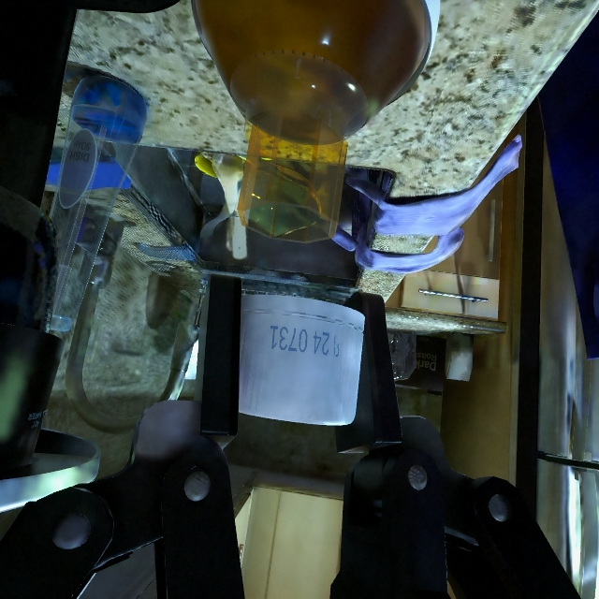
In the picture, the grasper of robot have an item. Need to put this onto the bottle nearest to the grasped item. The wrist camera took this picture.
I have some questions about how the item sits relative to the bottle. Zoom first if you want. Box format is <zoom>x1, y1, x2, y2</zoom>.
<zoom>130, 200, 450, 520</zoom>
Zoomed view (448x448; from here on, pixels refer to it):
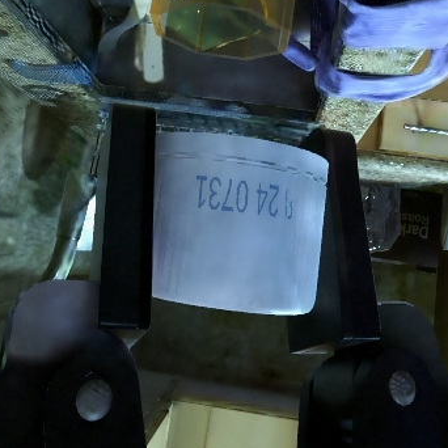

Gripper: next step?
Shift the item 6.3 mm left and 1.3 mm to the near side. Then slide it straight on.

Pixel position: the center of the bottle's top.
x=220, y=34

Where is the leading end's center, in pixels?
x=239, y=153

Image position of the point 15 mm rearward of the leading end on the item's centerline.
x=227, y=241

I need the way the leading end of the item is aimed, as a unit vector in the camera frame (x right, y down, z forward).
[0.13, -0.97, 0.20]

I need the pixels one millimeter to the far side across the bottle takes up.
2.2

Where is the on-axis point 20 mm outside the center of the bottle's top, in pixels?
x=203, y=144

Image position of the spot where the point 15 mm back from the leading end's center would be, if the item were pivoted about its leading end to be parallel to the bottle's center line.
x=226, y=241

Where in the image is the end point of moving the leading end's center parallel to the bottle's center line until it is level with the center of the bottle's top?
x=255, y=42

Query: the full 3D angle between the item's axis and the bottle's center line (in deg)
1

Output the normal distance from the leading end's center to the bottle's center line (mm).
6.4
